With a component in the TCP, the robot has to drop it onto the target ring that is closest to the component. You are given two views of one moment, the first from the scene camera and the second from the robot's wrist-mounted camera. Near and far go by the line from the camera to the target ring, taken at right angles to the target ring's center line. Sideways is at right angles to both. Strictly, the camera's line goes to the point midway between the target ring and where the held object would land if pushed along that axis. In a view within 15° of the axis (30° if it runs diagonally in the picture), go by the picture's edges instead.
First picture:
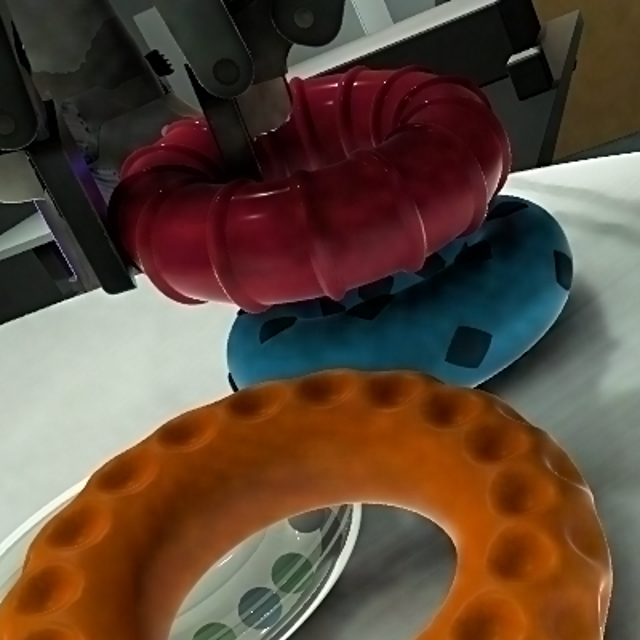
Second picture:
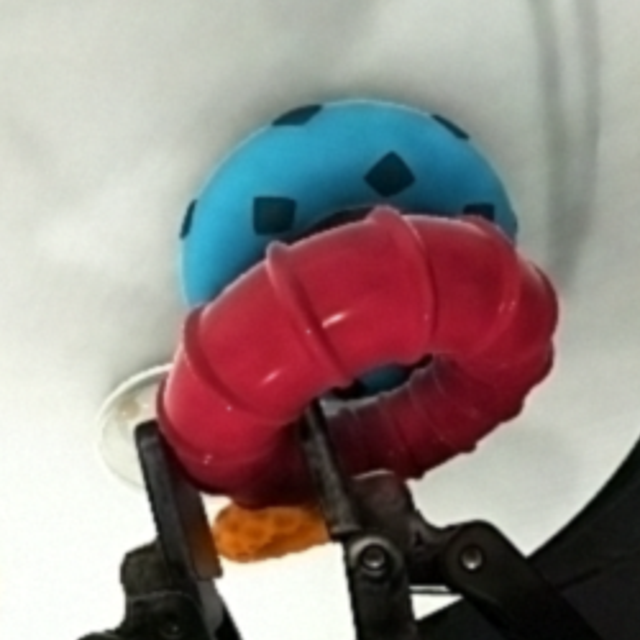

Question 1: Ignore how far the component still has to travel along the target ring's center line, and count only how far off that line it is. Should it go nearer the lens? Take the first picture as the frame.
No
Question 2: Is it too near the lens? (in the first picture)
Yes
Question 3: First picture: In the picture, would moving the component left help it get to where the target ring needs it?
No
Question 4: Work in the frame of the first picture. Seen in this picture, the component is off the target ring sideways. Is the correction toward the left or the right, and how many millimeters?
Toward the right, 7.9 mm
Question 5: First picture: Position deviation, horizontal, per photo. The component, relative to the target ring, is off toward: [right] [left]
Left
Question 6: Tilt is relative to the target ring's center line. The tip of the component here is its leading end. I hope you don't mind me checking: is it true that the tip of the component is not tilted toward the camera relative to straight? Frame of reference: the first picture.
Yes
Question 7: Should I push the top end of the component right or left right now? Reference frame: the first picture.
Left
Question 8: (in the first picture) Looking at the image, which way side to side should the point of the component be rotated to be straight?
Right
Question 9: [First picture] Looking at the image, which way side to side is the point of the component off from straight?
Left
